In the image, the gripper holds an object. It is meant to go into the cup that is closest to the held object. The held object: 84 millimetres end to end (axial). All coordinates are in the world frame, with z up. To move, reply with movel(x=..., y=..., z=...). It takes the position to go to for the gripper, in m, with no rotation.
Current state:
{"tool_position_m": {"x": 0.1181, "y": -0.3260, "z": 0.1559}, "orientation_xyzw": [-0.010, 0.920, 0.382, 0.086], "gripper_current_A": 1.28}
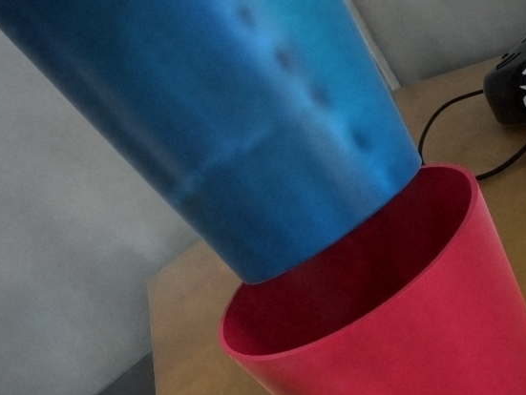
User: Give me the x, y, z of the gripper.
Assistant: {"x": 0.1181, "y": -0.3260, "z": 0.1559}
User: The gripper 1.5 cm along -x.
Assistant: movel(x=0.1031, y=-0.3260, z=0.1559)
